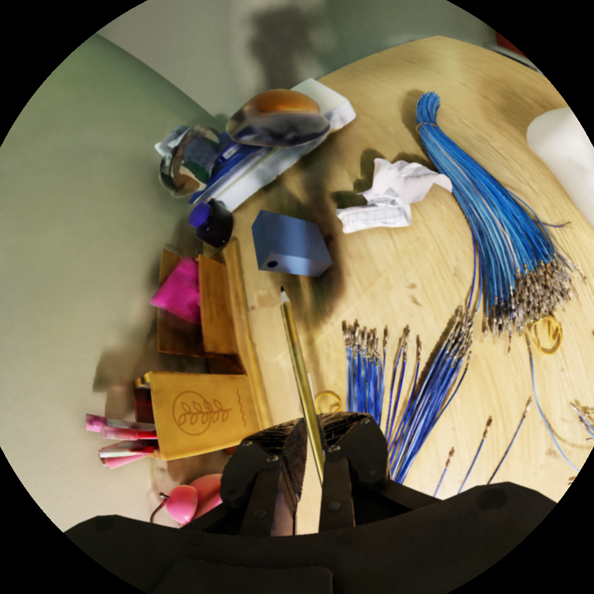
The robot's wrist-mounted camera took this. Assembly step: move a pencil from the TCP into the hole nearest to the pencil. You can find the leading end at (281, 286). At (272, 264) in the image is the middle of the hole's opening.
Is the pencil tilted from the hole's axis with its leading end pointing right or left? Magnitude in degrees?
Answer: Right, 1 degree

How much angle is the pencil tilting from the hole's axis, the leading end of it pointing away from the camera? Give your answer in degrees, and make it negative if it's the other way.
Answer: -4

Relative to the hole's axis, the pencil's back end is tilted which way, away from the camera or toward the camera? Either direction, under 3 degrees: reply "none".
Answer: Away

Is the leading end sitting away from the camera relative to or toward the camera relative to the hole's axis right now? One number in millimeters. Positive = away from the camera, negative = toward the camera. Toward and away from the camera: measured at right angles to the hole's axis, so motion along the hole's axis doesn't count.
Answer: -6.0

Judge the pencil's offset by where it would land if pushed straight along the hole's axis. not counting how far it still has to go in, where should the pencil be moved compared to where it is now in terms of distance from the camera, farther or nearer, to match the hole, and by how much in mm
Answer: farther, 6.0 mm
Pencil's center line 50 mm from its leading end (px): (295, 350)
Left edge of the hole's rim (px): (267, 265)
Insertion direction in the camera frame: [-0.23, -0.87, 0.43]
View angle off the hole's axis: 55 degrees
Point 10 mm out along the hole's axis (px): (274, 274)
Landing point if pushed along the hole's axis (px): (275, 259)
